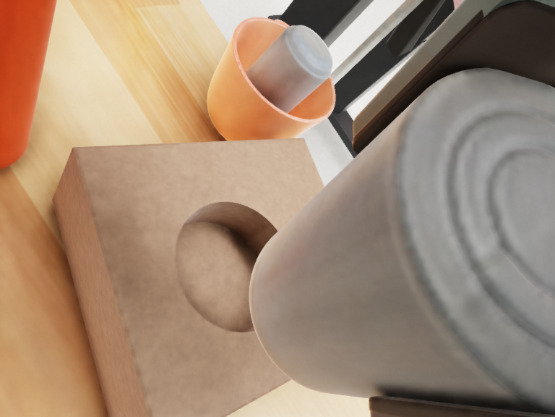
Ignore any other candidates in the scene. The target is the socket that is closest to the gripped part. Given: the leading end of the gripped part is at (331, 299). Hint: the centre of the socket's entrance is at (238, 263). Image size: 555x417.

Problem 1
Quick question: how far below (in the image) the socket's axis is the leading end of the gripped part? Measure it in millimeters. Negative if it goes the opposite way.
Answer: 20.5
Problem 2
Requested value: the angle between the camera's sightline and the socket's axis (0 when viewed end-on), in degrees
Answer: 34 degrees
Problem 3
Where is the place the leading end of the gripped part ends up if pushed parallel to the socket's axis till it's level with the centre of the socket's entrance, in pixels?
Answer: (252, 327)
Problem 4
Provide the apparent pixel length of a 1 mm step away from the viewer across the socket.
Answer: 2.5
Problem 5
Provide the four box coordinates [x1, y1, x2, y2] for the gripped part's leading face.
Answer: [248, 218, 405, 393]
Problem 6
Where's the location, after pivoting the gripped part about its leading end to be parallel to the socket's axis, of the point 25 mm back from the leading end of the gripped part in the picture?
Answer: (411, 271)
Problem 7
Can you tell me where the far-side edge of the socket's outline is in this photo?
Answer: (285, 244)
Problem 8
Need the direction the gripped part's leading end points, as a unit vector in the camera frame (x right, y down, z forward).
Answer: [-0.32, 0.35, 0.88]
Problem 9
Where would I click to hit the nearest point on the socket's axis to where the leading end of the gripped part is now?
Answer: (309, 220)
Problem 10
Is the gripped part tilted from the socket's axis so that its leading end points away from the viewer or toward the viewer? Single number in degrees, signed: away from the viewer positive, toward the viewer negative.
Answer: 17
